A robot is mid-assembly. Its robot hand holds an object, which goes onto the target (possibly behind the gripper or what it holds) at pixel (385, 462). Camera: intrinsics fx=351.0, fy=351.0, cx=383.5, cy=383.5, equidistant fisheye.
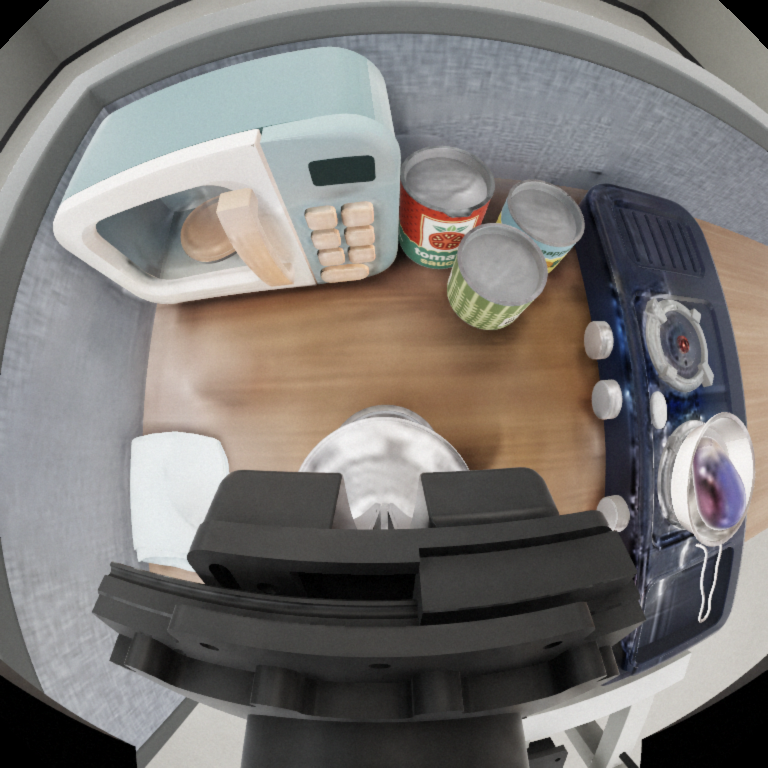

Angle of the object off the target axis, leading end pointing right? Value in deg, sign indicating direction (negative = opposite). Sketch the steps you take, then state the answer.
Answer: Leading end at [385, 510]
10 mm back along its center line: [385, 516]
If it were straight, that would be at [385, 514]
The difference has a component of 0.6 px right
At about 2.09 px/mm, that's 0.6 / 2.09 = 0.3 mm
Its tail end leans asin(0.3 / 10) = 2° that way, so its leading end points left
=> -2

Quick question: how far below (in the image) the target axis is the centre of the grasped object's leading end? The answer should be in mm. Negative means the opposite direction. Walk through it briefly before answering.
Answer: Leading end at [385, 510], target at [385, 462]
Gap along the axis ≈ 18.1 mm
Pushed straight on, it lands at [385, 504]
Its miss has a component of 42.2 px down in the image
Scale that way ≈ 1.77 px/mm
Offset = 42.2 / 1.77 = 23.8 mm
=> 23.8

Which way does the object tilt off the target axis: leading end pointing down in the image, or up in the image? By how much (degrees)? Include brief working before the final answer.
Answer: Leading end at [385, 510]
10 mm back along its center line: [385, 516]
If it were straight, that would be at [385, 514]
The difference has a component of 2.0 px down in the image
At about 2.0 px/mm, that's 2.0 / 2.0 = 1.0 mm
Its tail end leans asin(1.0 / 10) = 6° that way, so its leading end points up in the image
=> up, 6°
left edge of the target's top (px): [326, 461]
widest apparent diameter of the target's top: 117 px
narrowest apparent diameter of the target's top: 114 px
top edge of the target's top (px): [385, 403]
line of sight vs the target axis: 3°
